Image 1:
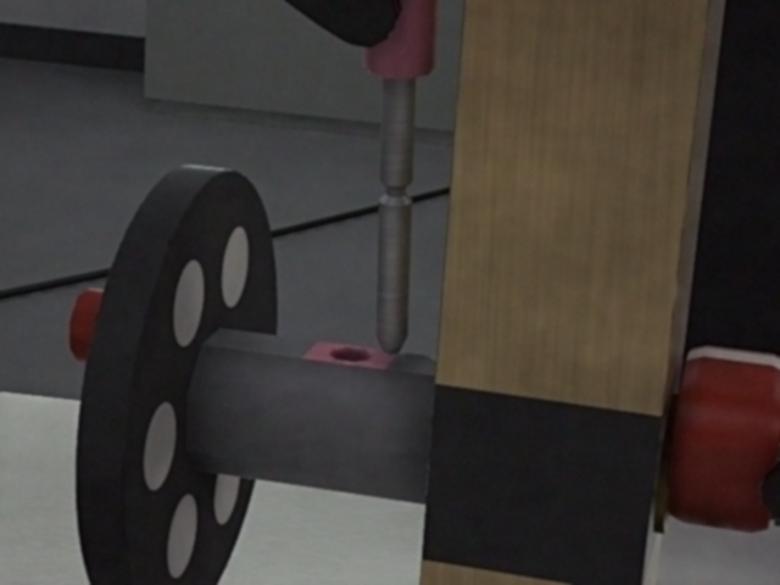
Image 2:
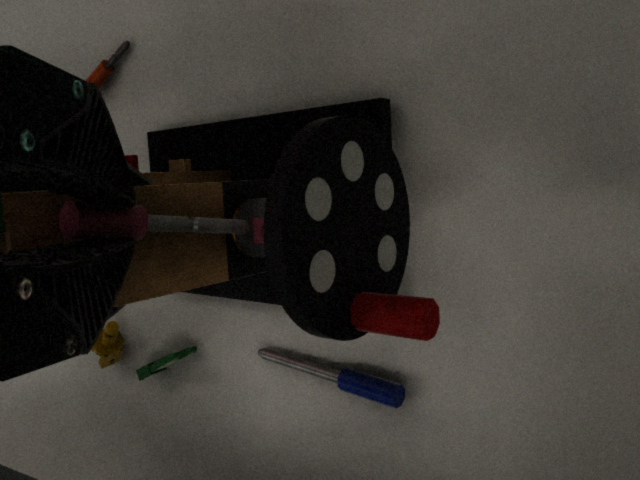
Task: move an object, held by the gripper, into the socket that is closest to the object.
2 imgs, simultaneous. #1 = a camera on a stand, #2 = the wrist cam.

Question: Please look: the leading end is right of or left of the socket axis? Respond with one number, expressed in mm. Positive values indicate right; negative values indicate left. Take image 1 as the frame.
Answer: +8

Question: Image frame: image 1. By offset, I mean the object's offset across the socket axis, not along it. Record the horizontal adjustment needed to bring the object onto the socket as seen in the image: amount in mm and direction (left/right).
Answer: 8 mm left

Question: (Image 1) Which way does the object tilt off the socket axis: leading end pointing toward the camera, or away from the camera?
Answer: away

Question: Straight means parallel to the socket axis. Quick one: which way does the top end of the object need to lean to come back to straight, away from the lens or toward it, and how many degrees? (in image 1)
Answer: Away from the lens, 7°

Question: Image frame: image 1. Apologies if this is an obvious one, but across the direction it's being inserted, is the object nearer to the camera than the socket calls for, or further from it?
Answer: nearer

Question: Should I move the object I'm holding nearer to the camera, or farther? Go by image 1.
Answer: I should move it farther.

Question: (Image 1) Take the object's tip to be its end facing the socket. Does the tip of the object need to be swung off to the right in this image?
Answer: No.

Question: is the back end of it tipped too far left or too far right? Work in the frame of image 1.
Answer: left
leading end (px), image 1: (391, 351)
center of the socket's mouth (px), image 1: (350, 354)
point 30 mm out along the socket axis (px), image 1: (360, 202)
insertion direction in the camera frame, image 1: [-0.07, 0.95, 0.29]
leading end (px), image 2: (248, 227)
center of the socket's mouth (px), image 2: (266, 230)
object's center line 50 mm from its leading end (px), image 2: (150, 223)
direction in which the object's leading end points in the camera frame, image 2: [0.61, 0.01, 0.79]
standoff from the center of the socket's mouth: 2 mm
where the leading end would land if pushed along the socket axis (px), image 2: (252, 226)
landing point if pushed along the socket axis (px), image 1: (390, 363)
